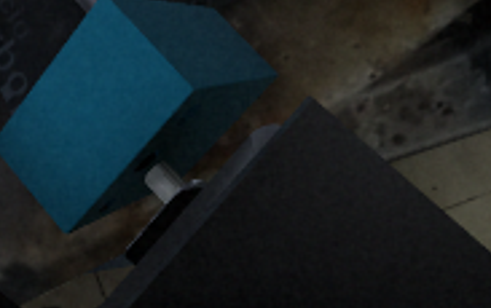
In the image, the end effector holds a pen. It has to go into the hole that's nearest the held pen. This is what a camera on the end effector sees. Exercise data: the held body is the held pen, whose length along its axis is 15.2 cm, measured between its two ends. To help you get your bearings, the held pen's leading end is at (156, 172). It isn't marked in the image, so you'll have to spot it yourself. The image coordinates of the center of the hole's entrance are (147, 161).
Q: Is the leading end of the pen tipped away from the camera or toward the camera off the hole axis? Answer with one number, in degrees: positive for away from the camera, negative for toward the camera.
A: 12
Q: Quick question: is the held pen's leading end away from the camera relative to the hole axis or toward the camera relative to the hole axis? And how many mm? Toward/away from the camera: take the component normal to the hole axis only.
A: Can't tell exactly from this view: probably between 13 mm toward and 5 mm away. A closer look or another angle would help.
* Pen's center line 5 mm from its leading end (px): (165, 182)
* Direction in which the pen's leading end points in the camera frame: [-0.68, -0.64, 0.37]
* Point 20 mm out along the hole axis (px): (185, 205)
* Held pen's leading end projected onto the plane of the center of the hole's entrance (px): (147, 161)
